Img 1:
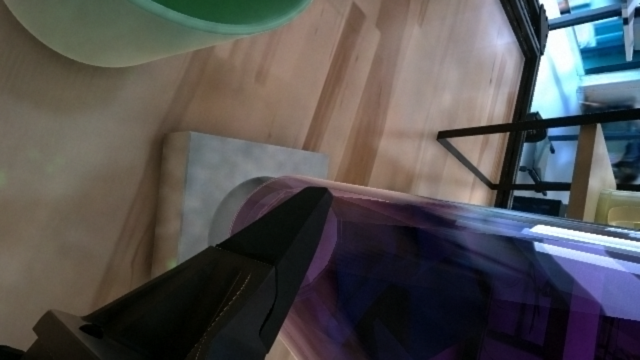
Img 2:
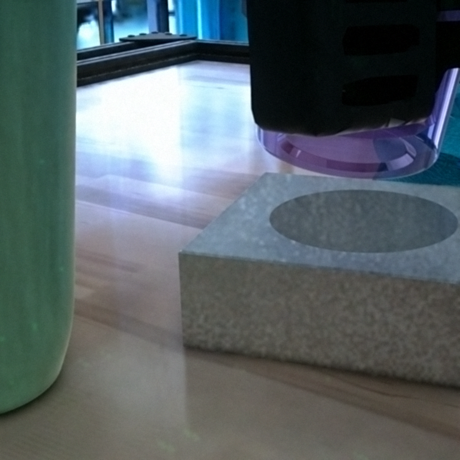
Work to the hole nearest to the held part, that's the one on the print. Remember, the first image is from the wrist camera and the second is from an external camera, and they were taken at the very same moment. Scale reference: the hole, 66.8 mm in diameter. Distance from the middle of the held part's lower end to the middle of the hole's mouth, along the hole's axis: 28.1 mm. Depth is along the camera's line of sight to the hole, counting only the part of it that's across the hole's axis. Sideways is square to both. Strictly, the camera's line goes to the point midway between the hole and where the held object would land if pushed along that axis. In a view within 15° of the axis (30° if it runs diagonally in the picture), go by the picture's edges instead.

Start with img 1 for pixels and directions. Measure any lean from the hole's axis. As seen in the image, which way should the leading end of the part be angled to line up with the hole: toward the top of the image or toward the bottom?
bottom

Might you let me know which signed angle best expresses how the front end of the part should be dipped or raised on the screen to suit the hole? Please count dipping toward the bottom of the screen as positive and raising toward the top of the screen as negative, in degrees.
+8°

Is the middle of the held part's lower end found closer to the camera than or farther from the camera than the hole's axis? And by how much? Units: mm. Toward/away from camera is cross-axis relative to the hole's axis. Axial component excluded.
closer, 7.6 mm

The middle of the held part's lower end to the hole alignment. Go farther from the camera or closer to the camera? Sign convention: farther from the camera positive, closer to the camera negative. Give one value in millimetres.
7.6

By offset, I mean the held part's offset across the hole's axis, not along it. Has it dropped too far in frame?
No

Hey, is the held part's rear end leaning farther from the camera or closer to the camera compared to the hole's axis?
closer

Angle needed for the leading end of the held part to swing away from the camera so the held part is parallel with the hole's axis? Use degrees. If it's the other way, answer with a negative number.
-2

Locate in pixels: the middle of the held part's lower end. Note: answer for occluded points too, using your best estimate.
(284, 234)

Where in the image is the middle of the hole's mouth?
(263, 233)

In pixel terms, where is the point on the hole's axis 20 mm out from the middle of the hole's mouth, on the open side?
(283, 240)

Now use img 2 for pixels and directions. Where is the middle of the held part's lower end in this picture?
(346, 145)

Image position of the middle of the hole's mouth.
(362, 217)

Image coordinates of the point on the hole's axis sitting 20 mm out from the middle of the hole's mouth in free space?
(363, 164)

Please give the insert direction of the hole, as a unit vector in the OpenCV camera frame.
[0.03, 0.94, 0.35]

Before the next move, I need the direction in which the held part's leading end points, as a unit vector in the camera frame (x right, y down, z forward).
[-0.07, 0.89, 0.45]

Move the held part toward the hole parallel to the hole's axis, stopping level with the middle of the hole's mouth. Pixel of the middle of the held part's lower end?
(344, 222)

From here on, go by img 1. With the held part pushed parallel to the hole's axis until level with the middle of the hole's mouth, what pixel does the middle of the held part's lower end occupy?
(254, 225)

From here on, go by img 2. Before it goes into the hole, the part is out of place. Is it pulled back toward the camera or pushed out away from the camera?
Pulled back

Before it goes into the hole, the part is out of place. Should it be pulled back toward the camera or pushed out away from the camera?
Pushed out
